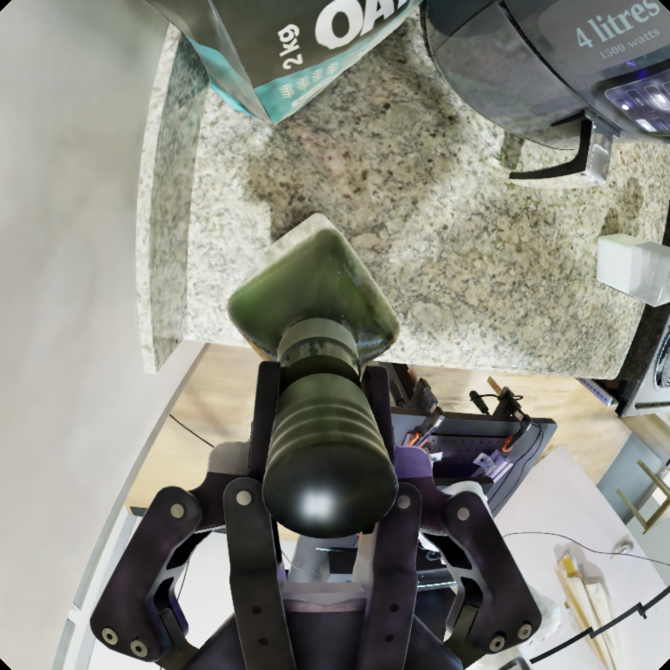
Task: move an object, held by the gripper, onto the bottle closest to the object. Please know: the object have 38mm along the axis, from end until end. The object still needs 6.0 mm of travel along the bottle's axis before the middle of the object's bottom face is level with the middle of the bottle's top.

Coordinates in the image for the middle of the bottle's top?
[320, 391]

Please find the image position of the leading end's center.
[323, 417]

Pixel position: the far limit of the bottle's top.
[322, 424]

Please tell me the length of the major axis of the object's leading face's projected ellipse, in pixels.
94

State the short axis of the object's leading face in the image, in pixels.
81

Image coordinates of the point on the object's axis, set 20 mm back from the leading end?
[326, 453]

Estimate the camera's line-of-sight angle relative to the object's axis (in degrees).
30

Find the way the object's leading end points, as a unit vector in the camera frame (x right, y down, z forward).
[-0.08, -0.26, 0.96]

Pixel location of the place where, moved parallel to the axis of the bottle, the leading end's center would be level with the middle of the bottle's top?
[322, 406]

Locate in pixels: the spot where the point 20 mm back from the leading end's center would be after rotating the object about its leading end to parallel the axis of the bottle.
[326, 461]

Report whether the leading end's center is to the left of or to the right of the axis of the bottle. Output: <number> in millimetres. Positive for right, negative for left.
0.4

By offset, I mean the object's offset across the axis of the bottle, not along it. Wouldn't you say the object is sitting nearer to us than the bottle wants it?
No

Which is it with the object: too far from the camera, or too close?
Too far from the camera, 5.9 mm.

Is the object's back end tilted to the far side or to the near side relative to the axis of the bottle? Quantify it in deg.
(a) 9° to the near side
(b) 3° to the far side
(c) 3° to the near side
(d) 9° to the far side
a

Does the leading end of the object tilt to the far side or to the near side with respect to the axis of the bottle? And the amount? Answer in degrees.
9° to the far side
